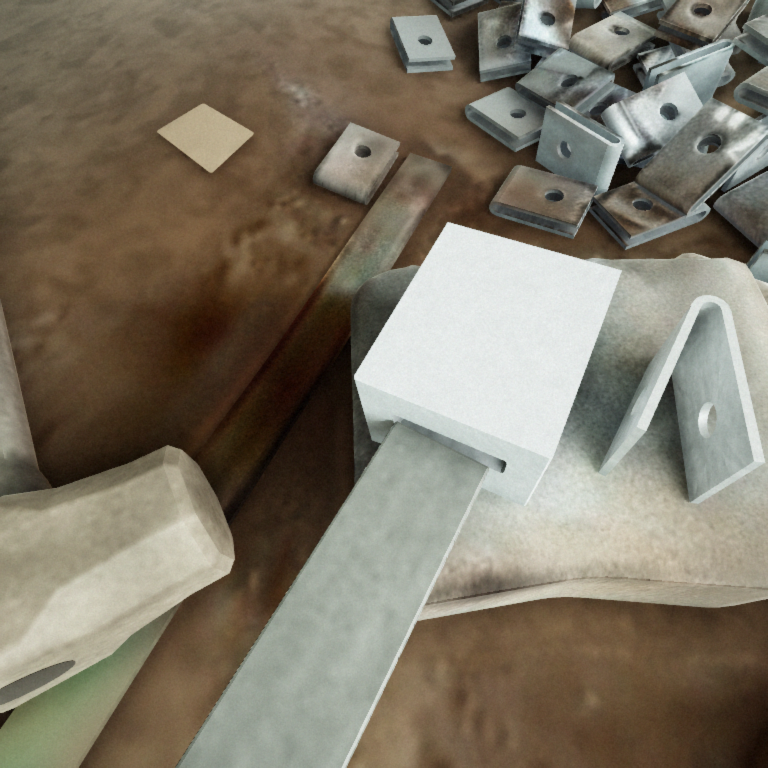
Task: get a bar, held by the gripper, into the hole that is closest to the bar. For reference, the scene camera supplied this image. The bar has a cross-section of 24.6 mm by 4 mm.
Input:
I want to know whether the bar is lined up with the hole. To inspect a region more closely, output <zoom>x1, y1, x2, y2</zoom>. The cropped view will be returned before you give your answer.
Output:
<zoom>130, 298, 600, 768</zoom>
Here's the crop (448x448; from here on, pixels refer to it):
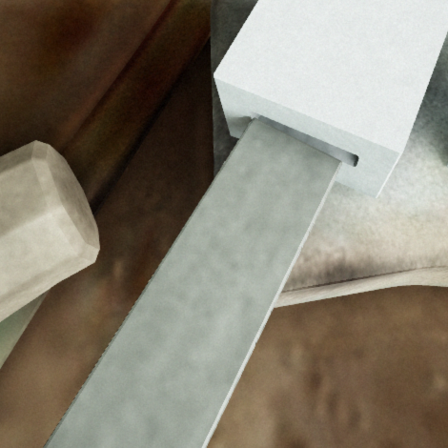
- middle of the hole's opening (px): [302, 138]
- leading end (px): [296, 141]
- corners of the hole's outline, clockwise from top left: [250, 110], [359, 156], [355, 167], [252, 123]
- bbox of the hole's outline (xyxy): [250, 110, 359, 167]
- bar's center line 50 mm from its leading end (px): [185, 340]
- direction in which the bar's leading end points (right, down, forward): [0.49, -0.72, 0.49]
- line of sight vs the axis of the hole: 69°
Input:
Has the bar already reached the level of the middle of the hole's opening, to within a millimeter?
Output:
yes
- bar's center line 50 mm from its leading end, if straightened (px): [197, 347]
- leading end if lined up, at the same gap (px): [301, 141]
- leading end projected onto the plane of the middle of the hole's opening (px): [297, 138]
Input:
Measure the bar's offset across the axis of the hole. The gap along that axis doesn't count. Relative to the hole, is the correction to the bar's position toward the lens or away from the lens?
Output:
Toward the lens
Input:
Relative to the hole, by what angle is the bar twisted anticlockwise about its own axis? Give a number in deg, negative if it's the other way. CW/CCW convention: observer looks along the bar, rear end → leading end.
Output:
-4
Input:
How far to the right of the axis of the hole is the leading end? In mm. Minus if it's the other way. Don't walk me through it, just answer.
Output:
-1.1
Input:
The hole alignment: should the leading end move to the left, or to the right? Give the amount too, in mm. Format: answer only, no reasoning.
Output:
right, 1.1 mm
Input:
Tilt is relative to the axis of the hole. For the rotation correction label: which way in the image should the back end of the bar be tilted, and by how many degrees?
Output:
Right, 3°
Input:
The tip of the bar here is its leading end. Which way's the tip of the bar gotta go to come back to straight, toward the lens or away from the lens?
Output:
Toward
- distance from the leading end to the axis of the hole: 1.7 mm
